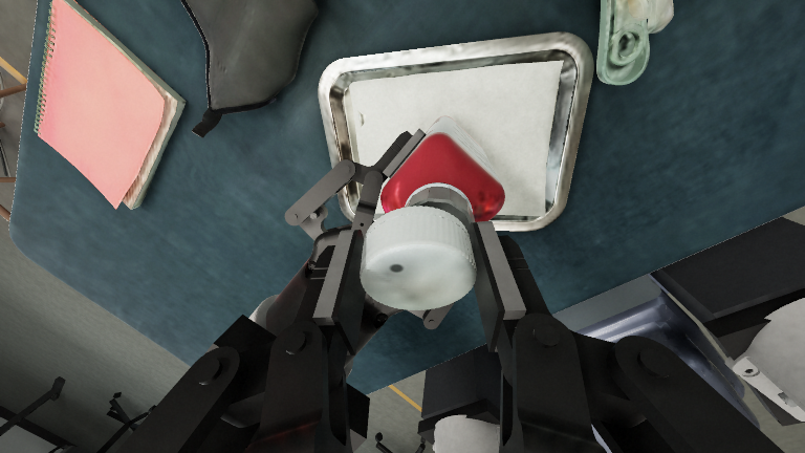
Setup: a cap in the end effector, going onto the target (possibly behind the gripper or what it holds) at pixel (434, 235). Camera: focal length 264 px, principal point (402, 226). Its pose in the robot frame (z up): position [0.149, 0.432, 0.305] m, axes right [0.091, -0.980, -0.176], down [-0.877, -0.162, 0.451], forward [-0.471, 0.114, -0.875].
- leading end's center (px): (416, 245)
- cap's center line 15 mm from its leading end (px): (417, 276)
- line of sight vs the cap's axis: 48.4°
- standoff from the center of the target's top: 13.8 mm
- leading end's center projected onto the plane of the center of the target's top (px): (420, 228)
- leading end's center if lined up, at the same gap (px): (432, 252)
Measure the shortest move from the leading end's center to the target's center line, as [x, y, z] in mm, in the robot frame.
[-2.0, -6.7, 0.0]
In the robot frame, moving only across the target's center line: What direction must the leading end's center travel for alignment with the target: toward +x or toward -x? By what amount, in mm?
-x, 2.0 mm
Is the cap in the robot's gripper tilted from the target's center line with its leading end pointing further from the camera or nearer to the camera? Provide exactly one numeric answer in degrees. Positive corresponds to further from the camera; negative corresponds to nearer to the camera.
-15.9
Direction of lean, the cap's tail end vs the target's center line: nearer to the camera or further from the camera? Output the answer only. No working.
further
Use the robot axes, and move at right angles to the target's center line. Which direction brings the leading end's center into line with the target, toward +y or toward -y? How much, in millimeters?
-y, 6.7 mm
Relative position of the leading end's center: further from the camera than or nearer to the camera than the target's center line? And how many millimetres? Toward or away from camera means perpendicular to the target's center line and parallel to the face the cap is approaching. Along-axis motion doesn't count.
nearer, 1.8 mm
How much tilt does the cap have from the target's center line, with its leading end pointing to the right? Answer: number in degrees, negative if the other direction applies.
-11.8
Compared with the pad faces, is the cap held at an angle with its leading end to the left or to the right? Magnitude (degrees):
left, 1.0°
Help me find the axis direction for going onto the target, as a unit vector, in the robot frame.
[0.00, 0.00, -1.00]
